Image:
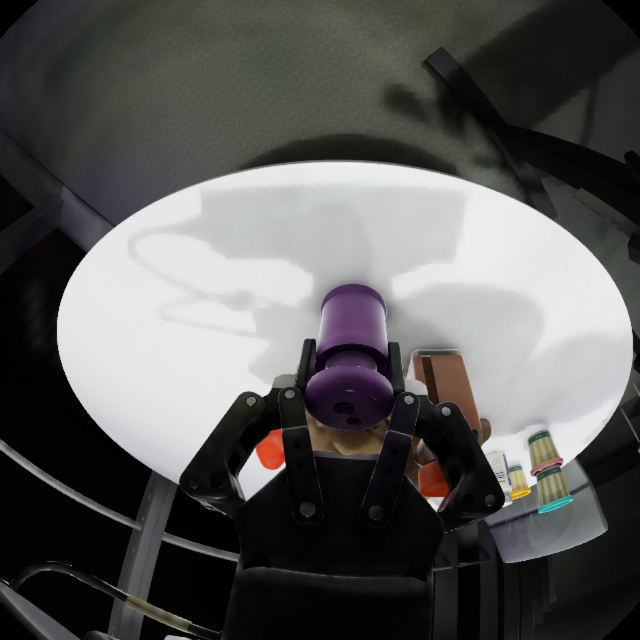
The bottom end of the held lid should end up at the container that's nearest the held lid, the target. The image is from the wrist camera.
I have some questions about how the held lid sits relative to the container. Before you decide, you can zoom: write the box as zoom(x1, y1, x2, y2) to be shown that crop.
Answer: zoom(290, 300, 420, 430)
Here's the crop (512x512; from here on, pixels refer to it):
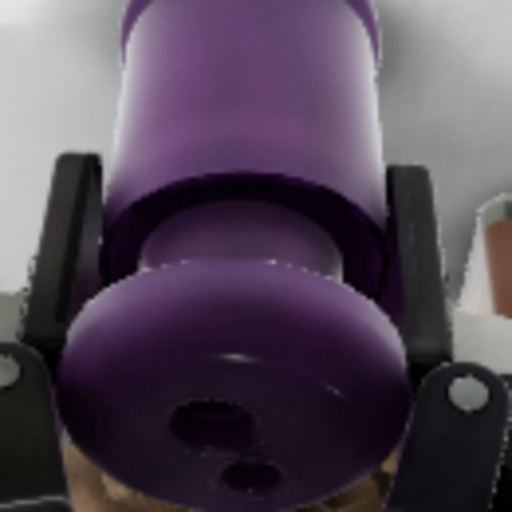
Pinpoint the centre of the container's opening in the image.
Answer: (244, 273)
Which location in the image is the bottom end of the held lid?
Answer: (240, 271)
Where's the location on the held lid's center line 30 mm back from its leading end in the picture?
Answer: (229, 448)
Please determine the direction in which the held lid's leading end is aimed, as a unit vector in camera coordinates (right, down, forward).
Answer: [0.12, -0.63, 0.77]
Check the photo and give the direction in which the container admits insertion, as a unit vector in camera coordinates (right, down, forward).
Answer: [0.10, -0.66, 0.75]
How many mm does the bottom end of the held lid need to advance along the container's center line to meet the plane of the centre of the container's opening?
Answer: 1.1 mm
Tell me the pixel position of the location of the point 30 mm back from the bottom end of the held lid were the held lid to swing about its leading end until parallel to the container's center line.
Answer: (234, 452)
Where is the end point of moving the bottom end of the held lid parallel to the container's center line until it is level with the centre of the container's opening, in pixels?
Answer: (241, 265)
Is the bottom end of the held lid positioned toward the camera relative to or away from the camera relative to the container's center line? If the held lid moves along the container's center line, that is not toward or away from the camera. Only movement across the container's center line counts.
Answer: toward
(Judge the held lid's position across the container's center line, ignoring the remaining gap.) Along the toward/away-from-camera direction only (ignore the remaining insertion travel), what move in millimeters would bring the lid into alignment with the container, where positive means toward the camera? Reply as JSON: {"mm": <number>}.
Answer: {"mm": -1.9}
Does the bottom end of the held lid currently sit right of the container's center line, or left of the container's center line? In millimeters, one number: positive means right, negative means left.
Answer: -0.5
